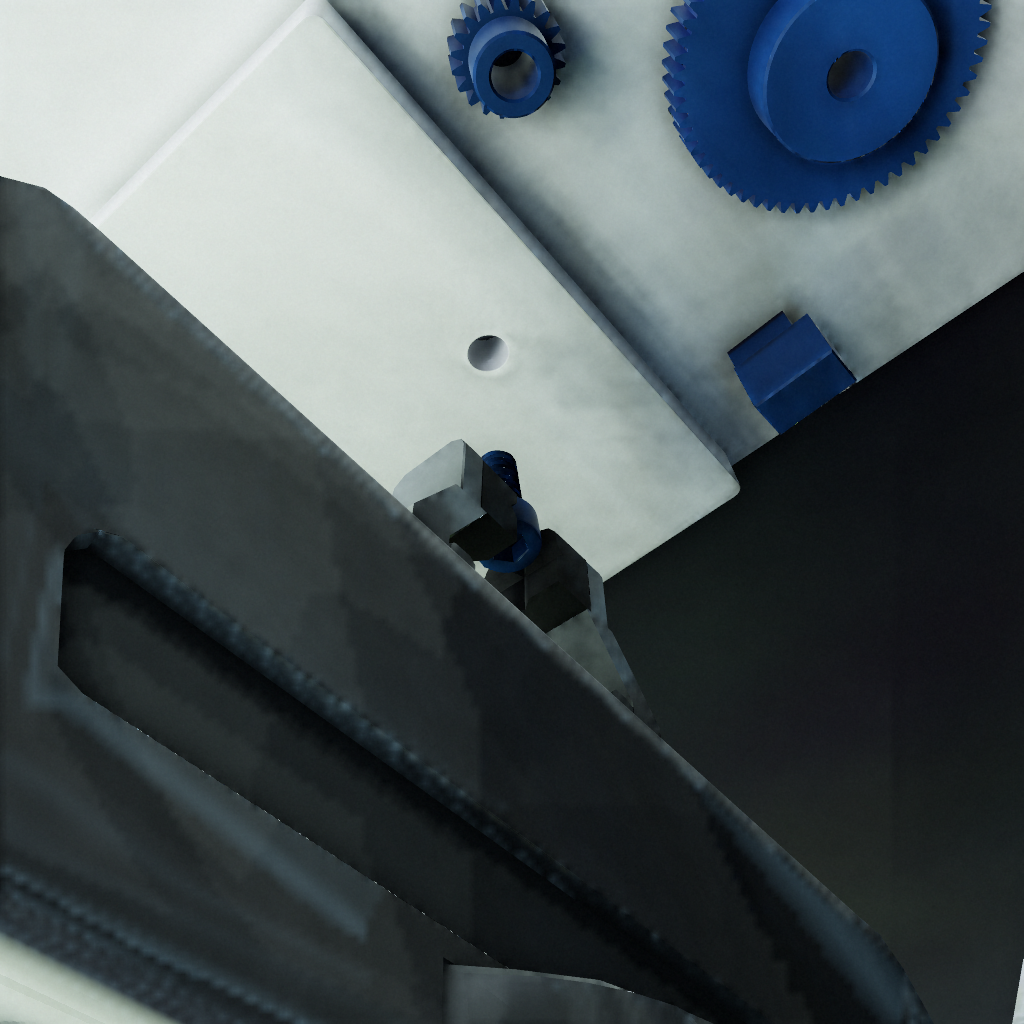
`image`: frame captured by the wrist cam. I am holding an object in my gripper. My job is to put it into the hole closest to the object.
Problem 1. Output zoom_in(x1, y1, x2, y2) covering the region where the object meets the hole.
zoom_in(390, 280, 620, 510)
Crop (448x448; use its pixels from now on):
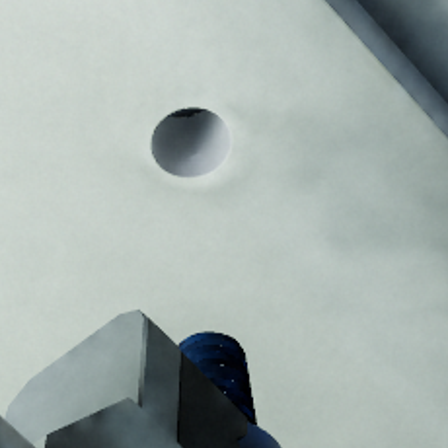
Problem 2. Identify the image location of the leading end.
(207, 360)
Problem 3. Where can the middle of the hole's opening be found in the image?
(191, 143)
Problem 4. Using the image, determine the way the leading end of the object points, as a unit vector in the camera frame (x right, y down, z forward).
[-0.08, -0.57, 0.82]
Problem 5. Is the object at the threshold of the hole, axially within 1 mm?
no
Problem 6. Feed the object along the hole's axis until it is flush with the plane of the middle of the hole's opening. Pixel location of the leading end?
(182, 208)
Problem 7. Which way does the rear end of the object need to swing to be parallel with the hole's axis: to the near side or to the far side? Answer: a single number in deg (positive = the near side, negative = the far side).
-5
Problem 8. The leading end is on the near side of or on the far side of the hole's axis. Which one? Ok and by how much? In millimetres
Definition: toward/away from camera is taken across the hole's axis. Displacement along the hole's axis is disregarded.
8.3 mm to the far side
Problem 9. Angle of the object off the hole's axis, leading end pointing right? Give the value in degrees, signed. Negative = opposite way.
1
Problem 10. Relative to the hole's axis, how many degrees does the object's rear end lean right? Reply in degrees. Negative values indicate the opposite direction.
-1
